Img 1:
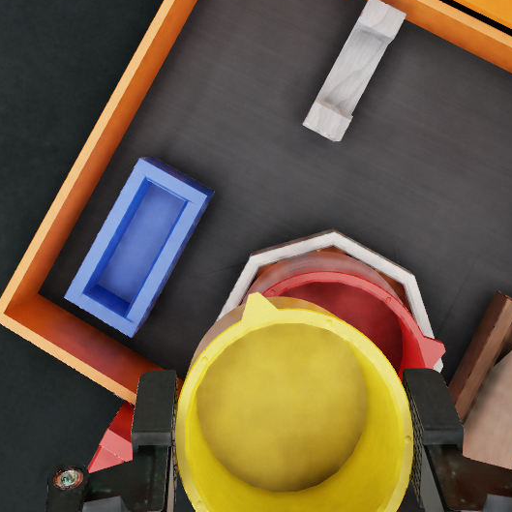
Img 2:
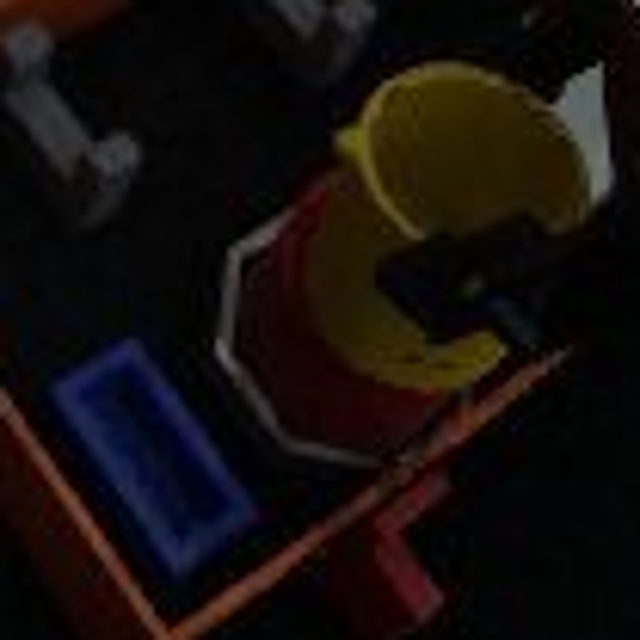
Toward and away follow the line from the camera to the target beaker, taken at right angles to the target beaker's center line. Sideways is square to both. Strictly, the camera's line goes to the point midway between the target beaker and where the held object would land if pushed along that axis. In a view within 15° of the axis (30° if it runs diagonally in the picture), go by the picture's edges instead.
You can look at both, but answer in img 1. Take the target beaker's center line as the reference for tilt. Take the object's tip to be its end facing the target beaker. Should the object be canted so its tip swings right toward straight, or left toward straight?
Right

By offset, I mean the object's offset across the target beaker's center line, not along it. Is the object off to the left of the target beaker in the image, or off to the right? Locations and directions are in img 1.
It's off to the left.

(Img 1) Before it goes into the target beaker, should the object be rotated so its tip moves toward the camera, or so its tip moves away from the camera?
It should be rotated so its tip moves toward the camera.
